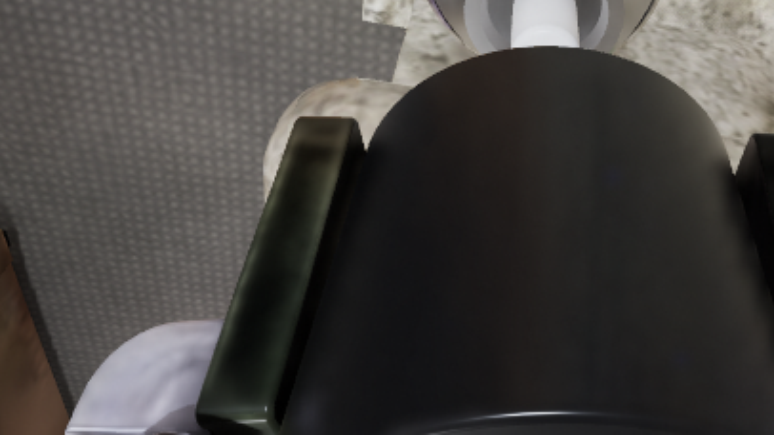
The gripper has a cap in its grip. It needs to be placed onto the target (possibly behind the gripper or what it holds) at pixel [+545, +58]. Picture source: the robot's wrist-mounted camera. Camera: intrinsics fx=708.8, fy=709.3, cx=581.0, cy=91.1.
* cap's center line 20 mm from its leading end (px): [549, 318]
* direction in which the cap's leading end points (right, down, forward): [-0.04, -0.59, 0.81]
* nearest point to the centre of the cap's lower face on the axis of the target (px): [546, 178]
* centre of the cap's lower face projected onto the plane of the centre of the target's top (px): [546, 76]
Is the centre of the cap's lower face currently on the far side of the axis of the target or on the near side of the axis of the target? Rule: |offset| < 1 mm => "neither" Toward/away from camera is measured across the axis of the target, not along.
far side
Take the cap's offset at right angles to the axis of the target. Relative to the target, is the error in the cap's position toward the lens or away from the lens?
Away from the lens
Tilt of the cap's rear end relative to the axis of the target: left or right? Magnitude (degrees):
0 degrees
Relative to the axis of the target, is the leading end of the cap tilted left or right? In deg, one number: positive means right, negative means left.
0
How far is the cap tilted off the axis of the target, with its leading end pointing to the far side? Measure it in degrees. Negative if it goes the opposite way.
1
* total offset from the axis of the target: 4 mm
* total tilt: 1 degree
